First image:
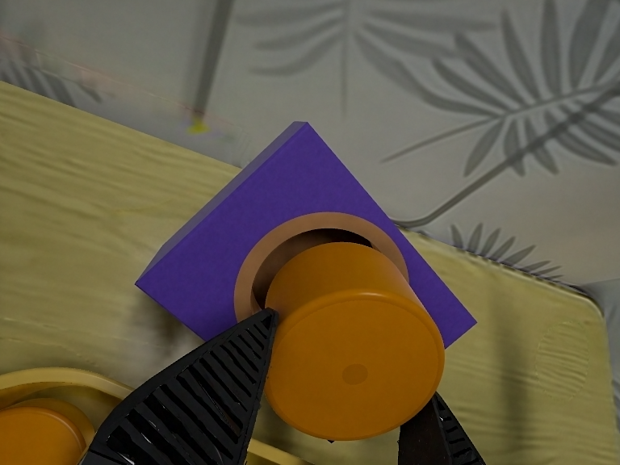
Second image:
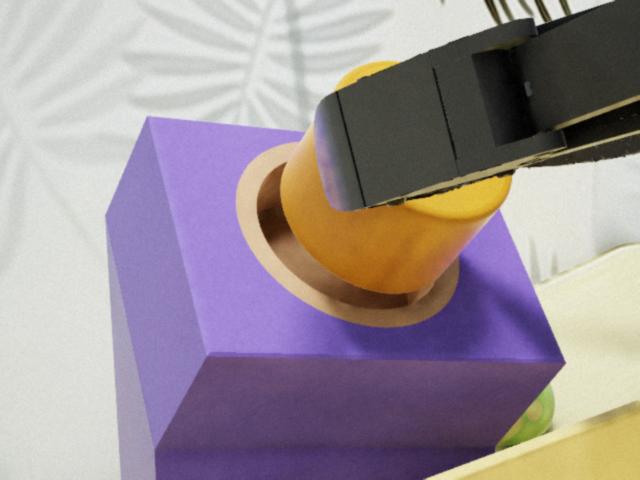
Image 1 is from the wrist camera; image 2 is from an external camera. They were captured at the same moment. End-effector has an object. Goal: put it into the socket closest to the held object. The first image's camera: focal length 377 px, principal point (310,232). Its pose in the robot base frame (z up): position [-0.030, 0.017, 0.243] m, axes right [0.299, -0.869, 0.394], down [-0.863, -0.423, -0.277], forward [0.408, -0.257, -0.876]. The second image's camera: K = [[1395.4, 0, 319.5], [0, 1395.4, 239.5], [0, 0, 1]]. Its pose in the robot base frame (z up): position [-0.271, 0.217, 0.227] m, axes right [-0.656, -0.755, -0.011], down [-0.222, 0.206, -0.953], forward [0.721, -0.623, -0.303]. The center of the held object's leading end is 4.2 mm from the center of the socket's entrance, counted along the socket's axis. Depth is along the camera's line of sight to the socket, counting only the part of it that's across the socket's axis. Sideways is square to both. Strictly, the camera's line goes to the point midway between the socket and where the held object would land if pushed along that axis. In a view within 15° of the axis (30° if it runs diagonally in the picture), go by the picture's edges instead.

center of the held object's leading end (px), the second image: (365,215)
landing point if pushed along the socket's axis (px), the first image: (334,301)
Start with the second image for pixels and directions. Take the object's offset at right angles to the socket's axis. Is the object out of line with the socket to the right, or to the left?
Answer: right
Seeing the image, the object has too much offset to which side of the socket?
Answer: The right
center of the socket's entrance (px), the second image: (350,229)
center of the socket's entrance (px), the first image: (324,298)
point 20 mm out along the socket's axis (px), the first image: (334,325)
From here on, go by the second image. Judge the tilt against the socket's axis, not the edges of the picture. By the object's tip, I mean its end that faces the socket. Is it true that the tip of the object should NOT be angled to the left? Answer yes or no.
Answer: yes
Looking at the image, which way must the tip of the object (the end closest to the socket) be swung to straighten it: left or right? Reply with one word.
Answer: right
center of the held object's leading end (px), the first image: (336,306)
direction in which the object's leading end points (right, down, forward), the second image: [-0.41, 0.56, 0.72]
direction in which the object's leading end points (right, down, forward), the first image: [-0.08, -0.35, 0.93]
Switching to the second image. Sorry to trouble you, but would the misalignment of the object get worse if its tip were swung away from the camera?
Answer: Yes
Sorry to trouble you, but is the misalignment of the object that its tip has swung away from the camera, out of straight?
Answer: Yes
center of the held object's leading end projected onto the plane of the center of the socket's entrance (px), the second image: (359,225)
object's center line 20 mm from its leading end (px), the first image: (345,338)
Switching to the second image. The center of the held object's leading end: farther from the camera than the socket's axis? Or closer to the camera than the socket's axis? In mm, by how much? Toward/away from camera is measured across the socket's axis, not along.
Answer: 4 mm farther
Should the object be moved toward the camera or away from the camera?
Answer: toward the camera
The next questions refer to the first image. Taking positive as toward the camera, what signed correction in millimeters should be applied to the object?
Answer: +3 mm
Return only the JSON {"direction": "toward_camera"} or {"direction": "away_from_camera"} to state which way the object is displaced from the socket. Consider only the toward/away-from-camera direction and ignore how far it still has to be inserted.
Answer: {"direction": "away_from_camera"}
